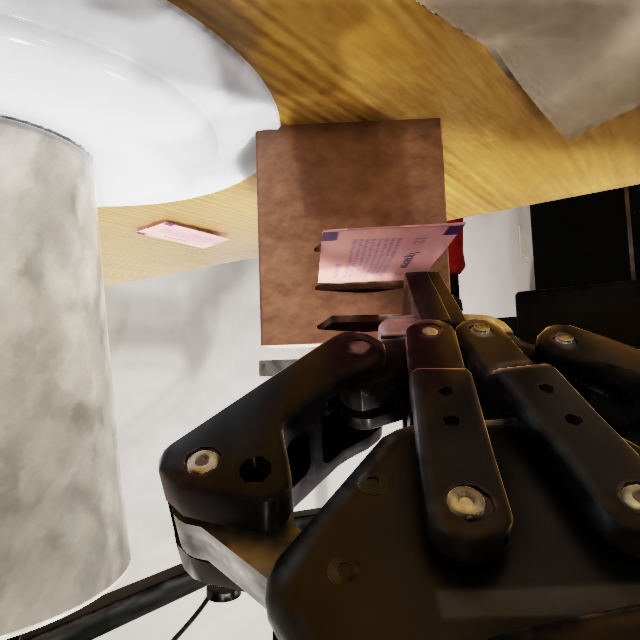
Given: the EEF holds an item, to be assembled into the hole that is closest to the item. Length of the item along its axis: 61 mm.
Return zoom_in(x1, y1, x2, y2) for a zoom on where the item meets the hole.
zoom_in(250, 110, 470, 330)
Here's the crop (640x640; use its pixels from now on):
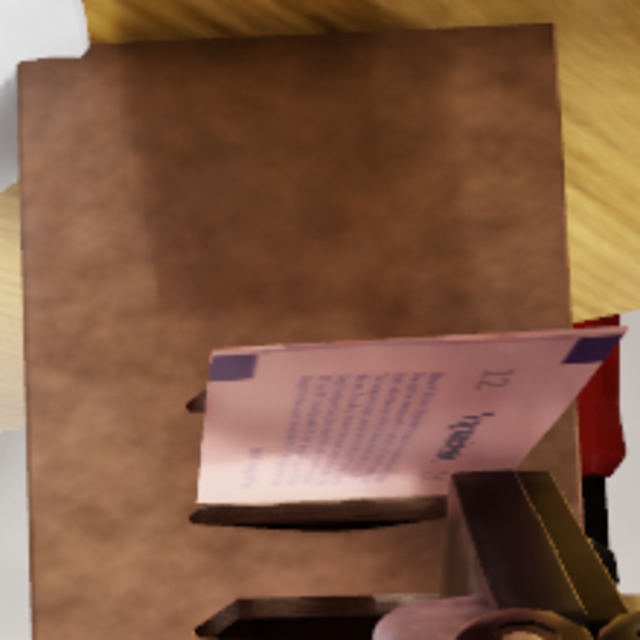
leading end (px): (347, 498)

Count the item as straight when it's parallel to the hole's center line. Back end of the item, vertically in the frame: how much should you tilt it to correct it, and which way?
3°, down

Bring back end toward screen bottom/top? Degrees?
Toward screen bottom, 3°

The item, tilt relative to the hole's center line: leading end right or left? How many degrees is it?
2° left

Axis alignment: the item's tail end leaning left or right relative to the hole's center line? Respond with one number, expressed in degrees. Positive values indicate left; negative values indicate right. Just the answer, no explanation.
-2
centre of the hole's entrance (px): (346, 506)

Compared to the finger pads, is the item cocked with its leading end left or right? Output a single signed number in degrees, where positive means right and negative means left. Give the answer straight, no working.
-1
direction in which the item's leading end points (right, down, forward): [0.00, 0.13, 0.99]
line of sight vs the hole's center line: 9°
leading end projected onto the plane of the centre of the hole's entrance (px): (343, 506)

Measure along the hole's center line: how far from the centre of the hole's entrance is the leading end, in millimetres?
Unclear when looking along the axis: about 0 to 19 mm. A look from the side would help.
